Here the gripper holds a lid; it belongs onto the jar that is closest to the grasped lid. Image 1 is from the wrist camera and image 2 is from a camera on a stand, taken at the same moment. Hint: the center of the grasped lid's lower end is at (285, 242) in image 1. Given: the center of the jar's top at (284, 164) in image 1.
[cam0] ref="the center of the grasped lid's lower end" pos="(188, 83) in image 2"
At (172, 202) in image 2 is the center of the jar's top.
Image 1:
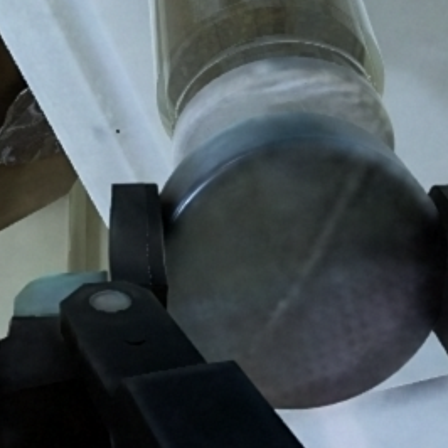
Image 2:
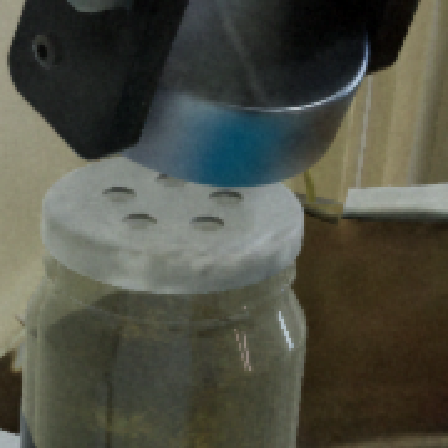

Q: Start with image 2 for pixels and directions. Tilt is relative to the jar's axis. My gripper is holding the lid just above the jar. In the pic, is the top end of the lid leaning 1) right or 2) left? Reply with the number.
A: 1
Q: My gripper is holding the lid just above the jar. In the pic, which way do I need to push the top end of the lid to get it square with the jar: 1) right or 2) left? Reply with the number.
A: 2
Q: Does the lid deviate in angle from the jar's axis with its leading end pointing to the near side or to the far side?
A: Far side
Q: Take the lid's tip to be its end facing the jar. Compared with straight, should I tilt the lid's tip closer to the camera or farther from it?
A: Closer to the camera.
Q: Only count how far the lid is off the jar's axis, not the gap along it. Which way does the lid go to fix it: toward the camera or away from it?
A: Toward the camera, 1.9 mm.
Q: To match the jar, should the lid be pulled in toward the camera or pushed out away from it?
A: Pulled in
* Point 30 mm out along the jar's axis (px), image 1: (311, 297)
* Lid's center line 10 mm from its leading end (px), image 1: (297, 270)
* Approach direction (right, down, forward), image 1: [-0.03, -0.64, 0.76]
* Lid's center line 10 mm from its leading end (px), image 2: (211, 28)
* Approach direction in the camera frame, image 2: [0.01, 0.85, 0.53]
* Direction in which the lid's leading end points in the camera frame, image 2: [-0.21, 0.63, 0.75]
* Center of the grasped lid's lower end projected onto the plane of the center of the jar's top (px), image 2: (180, 197)
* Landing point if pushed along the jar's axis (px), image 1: (271, 166)
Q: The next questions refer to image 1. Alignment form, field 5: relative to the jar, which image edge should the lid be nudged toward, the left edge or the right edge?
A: Right edge
